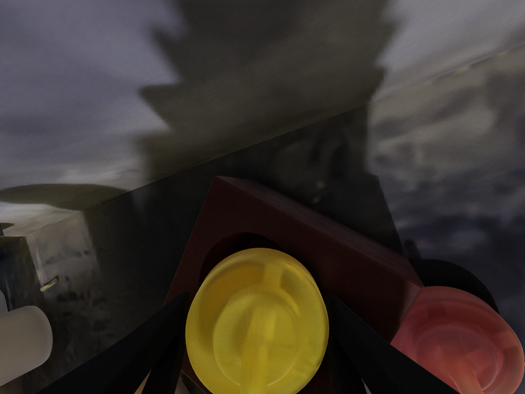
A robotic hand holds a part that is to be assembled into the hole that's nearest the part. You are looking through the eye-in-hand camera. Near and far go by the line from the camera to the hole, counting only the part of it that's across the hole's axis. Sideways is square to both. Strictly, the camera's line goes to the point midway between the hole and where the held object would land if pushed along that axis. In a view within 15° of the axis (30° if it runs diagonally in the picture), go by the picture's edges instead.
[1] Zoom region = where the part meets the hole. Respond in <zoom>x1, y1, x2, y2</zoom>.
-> <zoom>150, 114, 430, 394</zoom>
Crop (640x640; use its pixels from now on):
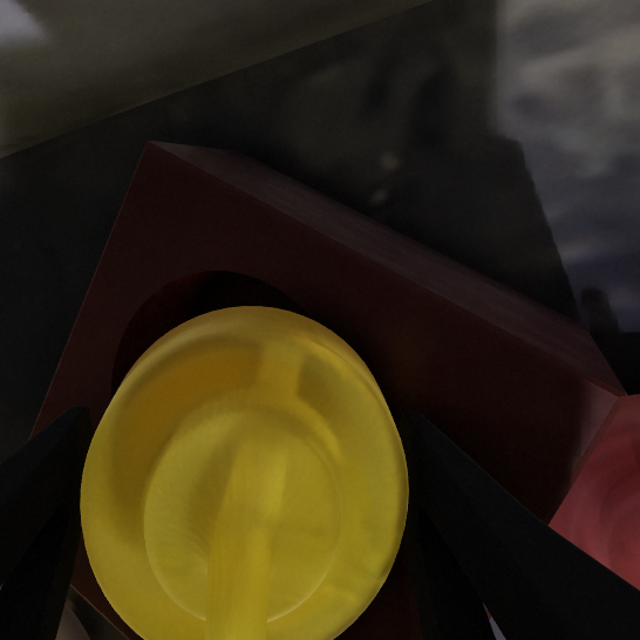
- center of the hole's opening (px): (219, 407)
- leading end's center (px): (246, 454)
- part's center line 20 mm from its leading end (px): (243, 518)
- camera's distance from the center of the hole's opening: 13.1 cm
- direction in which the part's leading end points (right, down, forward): [0.01, -0.02, 1.00]
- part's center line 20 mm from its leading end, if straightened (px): (194, 512)
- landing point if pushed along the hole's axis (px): (271, 427)
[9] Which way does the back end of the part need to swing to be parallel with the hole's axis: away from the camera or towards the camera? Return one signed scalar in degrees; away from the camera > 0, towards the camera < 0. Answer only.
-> 16
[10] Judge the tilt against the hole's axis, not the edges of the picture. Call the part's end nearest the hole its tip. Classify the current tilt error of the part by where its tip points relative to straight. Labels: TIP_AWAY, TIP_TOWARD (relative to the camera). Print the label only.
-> TIP_AWAY
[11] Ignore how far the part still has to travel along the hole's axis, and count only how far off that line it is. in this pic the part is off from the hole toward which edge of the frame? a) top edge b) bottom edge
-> b
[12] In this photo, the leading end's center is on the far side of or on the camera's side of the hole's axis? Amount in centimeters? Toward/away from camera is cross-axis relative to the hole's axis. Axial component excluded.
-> 0.65 cm to the camera's side
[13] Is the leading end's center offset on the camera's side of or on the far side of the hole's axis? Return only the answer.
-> camera's side
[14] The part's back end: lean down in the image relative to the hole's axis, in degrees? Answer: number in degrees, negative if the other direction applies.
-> 16
